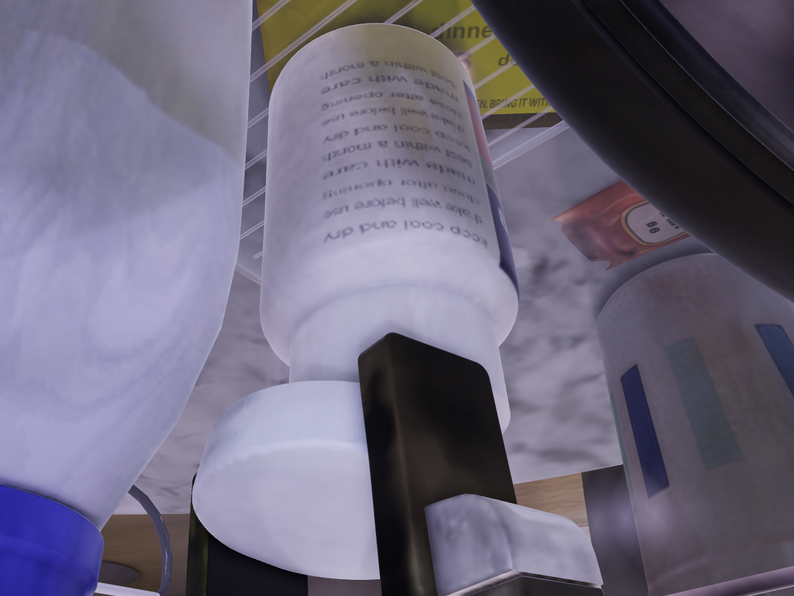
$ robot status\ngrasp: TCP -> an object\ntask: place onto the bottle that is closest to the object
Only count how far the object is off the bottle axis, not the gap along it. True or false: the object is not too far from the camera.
True
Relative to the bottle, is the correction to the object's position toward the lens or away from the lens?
Away from the lens
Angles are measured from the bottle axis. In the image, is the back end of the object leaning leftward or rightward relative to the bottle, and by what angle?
Leftward, 8.0°
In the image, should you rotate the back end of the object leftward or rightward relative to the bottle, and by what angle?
Rightward, 8.0°
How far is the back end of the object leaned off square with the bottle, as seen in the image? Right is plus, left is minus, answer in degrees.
-8.0°
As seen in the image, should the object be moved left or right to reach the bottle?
Right
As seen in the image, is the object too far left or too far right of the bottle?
Too far left
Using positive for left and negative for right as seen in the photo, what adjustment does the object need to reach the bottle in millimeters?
-10 mm
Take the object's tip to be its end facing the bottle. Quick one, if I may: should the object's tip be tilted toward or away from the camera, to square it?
Toward
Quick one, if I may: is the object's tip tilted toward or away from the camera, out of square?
Away
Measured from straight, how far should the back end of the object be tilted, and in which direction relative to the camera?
7.2°, away from the camera
